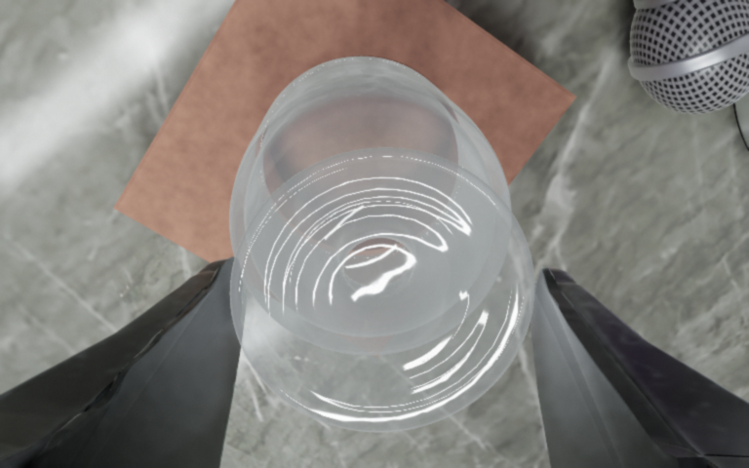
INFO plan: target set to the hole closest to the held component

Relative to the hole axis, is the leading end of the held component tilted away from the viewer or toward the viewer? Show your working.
Leading end at (361, 163)
50 mm back along its center line: (368, 204)
If it were straight, that would be at (367, 217)
The difference has a component of 12.2 px toward the viewer
At about 3.61 px/mm, that's 12.2 / 3.61 = 3.4 mm
Its tail end leans asin(3.4 / 50) = 4° that way, so its leading end points away from the viewer
Answer: away

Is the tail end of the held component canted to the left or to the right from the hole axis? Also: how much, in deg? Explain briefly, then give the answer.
Leading end at (361, 163)
50 mm back along its center line: (368, 204)
If it were straight, that would be at (367, 217)
The difference has a component of 2.8 px to the right
At about 3.85 px/mm, that's 2.8 / 3.85 = 0.7 mm
Its tail end leans asin(0.7 / 50) = 1° that way, so its leading end points to the left
Answer: 1° right

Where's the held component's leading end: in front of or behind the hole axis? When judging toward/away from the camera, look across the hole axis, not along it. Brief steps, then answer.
Leading end at (361, 163), hole at (362, 157)
Gap along the axis ≈ 24.9 mm
Pushed straight in, it lands at (359, 143)
Its miss has a component of 14.9 px toward the viewer
Scale that way ≈ 2.74 px/mm
Offset = 14.9 / 2.74 = 5.4 mm
Answer: in front

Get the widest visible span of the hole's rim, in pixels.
201

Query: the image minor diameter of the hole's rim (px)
193

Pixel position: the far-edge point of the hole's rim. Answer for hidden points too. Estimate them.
(372, 249)

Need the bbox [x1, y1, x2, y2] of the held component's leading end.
[255, 55, 465, 261]

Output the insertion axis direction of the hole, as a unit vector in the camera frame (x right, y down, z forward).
[-0.05, -0.37, 0.93]

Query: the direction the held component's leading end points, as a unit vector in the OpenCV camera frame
[-0.05, -0.30, 0.95]

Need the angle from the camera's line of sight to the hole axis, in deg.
16
